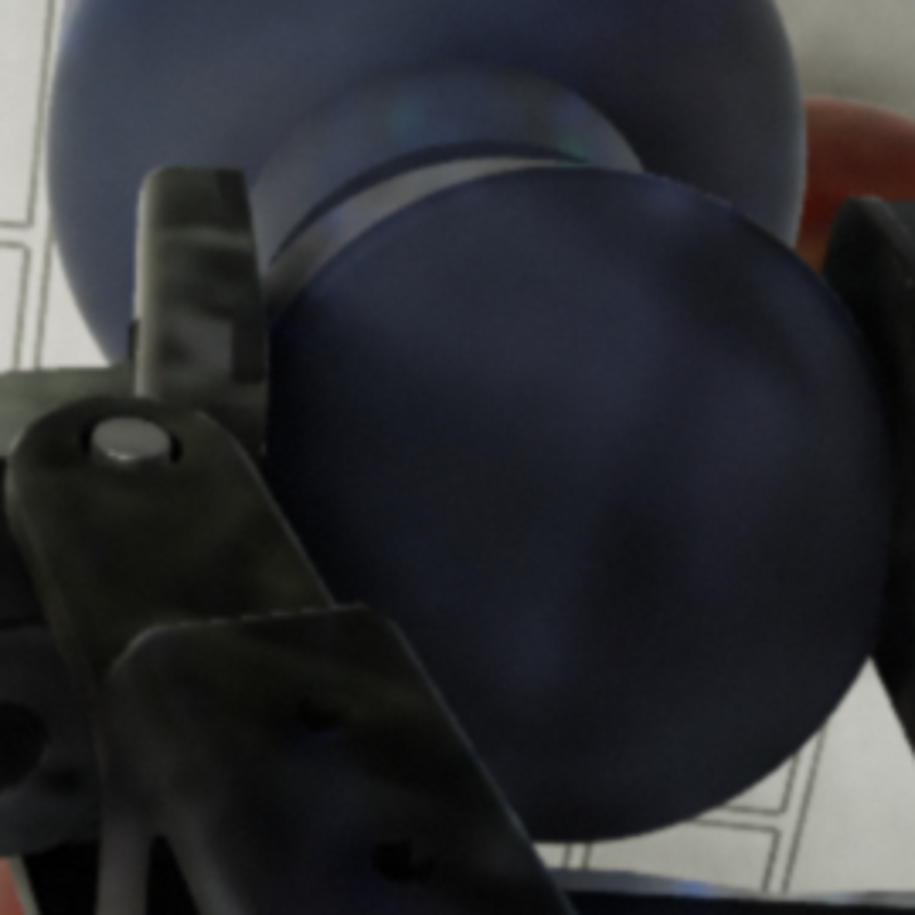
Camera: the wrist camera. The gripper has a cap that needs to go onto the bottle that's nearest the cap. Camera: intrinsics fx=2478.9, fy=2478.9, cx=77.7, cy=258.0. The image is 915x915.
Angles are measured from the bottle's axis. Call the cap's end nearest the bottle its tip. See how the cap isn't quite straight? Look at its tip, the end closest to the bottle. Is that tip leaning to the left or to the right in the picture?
Left

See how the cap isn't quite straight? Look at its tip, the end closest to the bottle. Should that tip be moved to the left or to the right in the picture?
Right

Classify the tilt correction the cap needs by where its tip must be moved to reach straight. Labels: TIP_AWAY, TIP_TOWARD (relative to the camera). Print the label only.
TIP_TOWARD

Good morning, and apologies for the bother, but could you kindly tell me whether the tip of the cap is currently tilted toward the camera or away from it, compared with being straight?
Away
